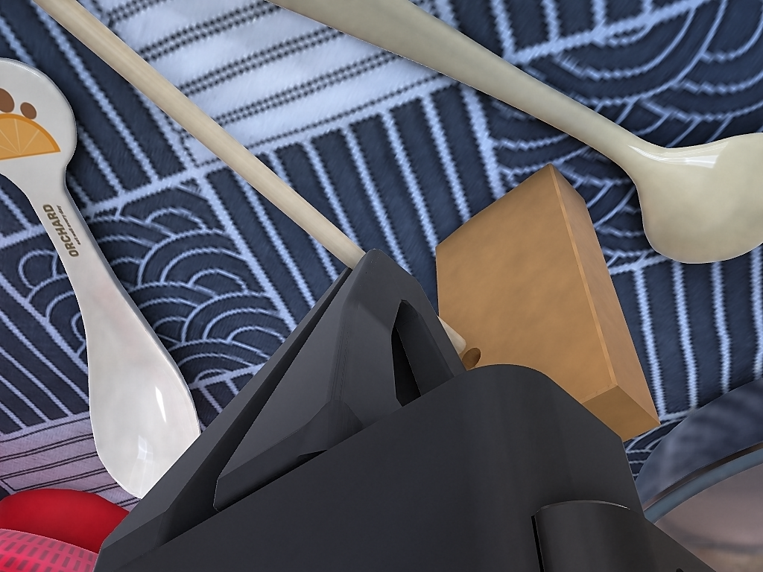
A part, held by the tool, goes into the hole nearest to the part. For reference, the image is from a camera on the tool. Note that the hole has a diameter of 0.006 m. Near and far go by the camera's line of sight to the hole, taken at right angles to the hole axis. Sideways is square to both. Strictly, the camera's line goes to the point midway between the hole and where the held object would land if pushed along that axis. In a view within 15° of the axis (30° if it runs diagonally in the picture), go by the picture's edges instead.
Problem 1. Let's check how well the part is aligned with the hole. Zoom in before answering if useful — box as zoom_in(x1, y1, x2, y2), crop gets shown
zoom_in(420, 320, 520, 420)
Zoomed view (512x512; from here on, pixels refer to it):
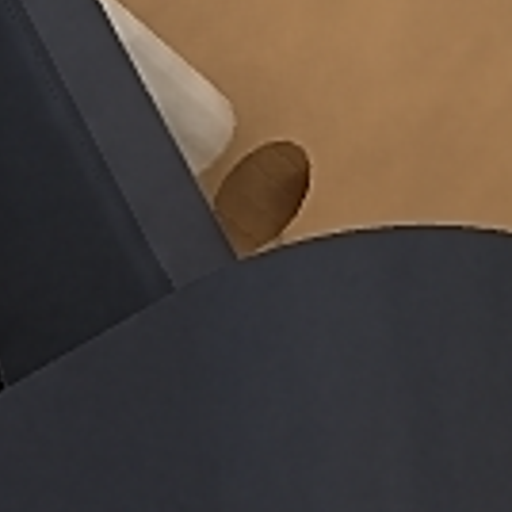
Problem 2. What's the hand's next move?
Tilt the part's tail end 3 deg toward the viewer, pivoting on its leading end. Then push it straight in.
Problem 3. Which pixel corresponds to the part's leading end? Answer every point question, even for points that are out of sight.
(205, 144)
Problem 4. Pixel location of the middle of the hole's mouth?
(259, 197)
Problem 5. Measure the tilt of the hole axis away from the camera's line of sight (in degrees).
53
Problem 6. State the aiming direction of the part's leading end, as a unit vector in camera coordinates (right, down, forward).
[0.69, 0.59, 0.42]
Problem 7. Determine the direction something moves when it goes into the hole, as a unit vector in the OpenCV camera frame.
[0.69, 0.56, 0.46]
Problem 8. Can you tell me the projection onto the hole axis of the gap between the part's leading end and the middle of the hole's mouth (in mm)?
4.0
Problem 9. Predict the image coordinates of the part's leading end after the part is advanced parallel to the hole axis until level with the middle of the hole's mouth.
(262, 190)
